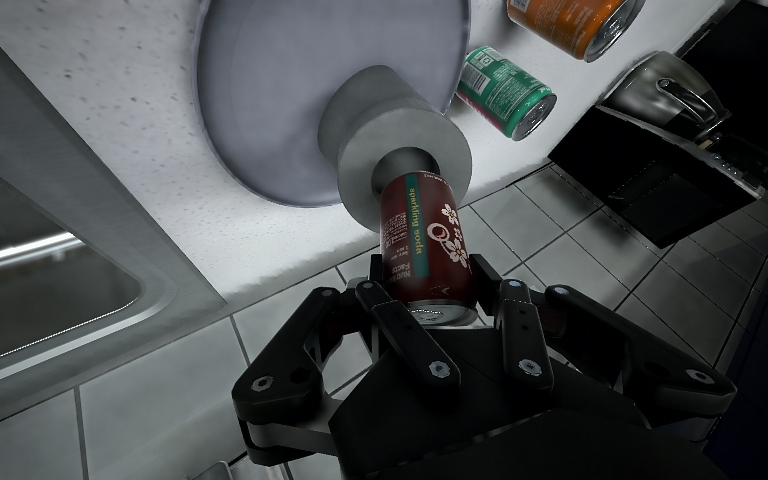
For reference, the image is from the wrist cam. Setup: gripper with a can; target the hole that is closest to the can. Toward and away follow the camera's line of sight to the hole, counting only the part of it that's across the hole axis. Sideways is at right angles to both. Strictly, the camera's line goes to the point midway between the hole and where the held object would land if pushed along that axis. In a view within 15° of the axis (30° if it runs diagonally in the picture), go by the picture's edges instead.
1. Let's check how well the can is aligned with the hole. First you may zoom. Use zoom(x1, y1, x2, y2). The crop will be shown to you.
zoom(270, 120, 560, 410)
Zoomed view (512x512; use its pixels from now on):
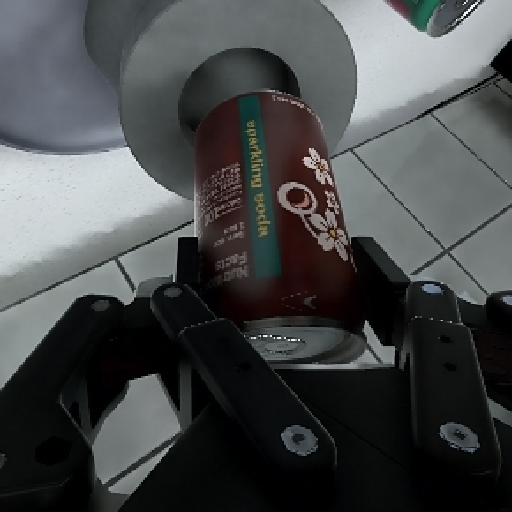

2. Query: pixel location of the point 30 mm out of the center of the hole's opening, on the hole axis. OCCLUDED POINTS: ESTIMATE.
[252, 140]

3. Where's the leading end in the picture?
[256, 128]

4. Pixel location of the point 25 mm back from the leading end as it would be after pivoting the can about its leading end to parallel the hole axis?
[268, 156]

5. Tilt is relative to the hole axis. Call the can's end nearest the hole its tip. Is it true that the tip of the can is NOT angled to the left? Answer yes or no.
yes

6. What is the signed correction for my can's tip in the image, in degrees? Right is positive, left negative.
-12.0°

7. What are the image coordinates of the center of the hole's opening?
[239, 109]

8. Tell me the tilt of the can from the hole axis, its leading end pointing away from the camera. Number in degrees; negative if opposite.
-13.4

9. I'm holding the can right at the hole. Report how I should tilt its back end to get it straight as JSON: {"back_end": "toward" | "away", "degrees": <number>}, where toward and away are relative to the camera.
{"back_end": "toward", "degrees": 13.4}

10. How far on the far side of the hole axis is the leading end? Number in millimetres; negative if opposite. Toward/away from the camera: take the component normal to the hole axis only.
5.1

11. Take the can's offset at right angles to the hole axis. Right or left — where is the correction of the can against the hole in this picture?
Left

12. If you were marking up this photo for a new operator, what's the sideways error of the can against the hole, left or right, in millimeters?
Right, 3.6 mm

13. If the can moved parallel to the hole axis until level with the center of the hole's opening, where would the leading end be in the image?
[250, 115]

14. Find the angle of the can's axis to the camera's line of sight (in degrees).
44.9

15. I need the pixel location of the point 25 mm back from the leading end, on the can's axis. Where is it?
[260, 169]

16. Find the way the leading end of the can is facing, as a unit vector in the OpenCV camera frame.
[-0.01, -0.82, 0.58]
